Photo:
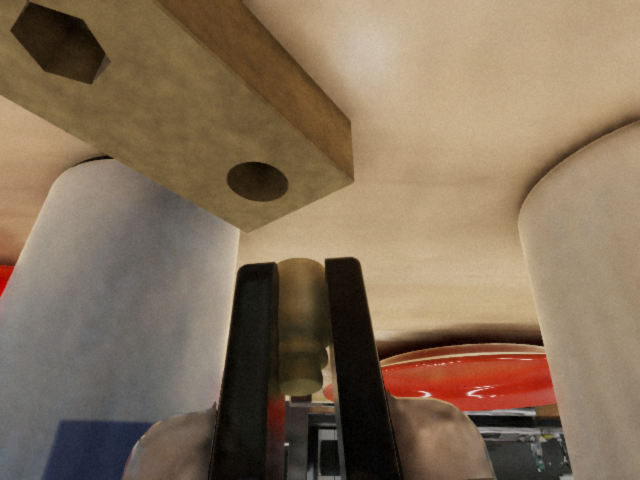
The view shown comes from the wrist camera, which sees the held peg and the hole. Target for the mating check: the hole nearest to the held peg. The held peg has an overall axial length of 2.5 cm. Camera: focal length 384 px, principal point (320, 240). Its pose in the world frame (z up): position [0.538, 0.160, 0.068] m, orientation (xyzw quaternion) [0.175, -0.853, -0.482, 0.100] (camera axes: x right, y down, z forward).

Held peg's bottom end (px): (297, 275)
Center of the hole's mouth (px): (257, 183)
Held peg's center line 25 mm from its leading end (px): (301, 389)
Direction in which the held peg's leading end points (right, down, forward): [-0.06, -0.75, 0.66]
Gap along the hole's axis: 25.3 mm
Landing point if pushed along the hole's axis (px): (300, 184)

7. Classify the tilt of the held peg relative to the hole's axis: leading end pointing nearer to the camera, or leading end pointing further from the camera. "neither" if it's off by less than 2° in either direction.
Further

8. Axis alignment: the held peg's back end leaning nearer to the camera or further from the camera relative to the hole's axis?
Nearer

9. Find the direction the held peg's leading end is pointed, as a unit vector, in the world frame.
[-0.02, 0.19, -0.98]

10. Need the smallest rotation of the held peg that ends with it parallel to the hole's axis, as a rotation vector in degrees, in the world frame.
[-11, -1, 0]

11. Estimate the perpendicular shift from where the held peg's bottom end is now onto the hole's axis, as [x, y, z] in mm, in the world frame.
[10.1, 3.6, 0.0]

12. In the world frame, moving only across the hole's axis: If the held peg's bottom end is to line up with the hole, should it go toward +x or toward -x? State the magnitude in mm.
+x, 10.1 mm

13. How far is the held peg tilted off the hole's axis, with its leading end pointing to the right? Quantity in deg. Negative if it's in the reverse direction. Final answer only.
-2

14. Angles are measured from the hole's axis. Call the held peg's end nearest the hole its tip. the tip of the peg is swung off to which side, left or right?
left
